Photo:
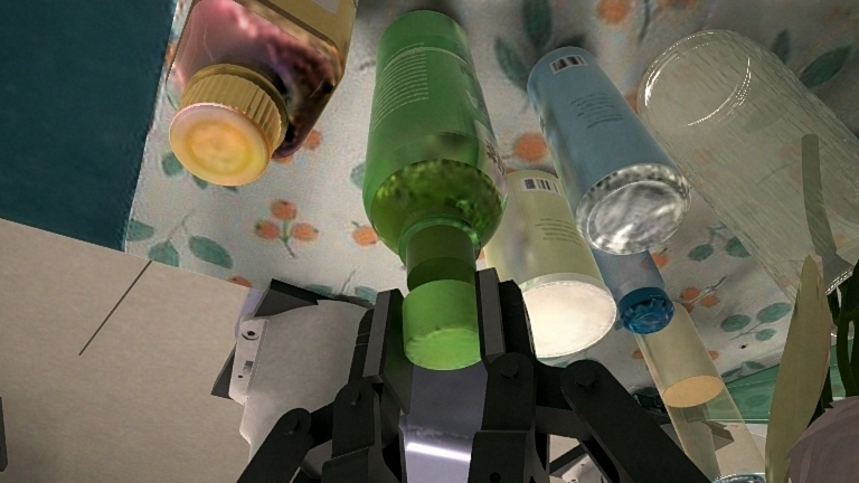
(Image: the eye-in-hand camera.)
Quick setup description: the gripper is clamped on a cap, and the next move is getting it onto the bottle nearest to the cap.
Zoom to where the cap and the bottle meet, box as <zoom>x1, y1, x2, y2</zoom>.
<zoom>360, 240, 510, 390</zoom>
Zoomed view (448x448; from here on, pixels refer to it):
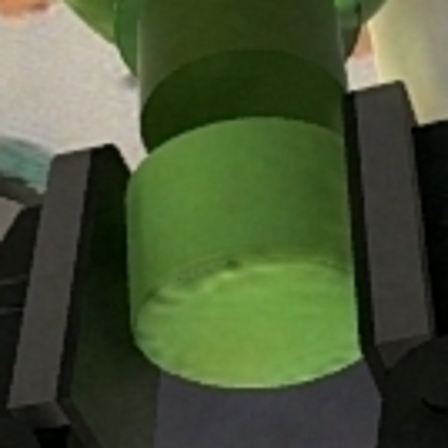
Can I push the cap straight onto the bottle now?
Not yet. Swing the cap's rear end 6° closer to the camera, pivoting on its leading end. Then push it straight on.
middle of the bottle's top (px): (246, 125)
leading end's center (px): (251, 192)
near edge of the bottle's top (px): (240, 48)
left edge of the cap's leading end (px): (126, 203)
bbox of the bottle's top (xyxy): [140, 49, 352, 195]
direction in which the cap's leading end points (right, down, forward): [-0.05, -0.75, 0.66]
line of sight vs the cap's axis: 56°
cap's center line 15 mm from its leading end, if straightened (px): (259, 297)
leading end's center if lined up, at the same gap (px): (251, 193)
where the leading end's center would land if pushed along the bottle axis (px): (245, 125)
